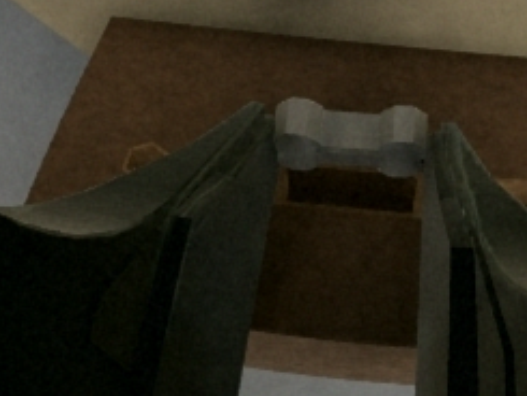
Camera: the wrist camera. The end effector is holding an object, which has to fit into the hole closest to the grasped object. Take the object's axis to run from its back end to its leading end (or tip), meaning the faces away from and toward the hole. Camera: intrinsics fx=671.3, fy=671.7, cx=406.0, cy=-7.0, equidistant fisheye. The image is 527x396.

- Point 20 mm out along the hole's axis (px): (351, 141)
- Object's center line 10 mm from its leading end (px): (350, 136)

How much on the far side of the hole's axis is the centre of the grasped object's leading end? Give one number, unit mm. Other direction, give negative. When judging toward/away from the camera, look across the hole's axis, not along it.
-0.4

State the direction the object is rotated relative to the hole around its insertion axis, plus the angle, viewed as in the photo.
counterclockwise, 2°
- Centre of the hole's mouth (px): (349, 188)
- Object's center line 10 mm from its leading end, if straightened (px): (351, 129)
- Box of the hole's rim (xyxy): [280, 163, 417, 213]
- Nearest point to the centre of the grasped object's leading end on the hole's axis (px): (350, 154)
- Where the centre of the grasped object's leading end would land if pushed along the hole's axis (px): (349, 190)
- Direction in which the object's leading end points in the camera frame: [-0.08, 0.62, 0.78]

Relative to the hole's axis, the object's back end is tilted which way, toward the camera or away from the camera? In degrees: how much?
10° toward
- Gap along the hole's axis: 15.0 mm
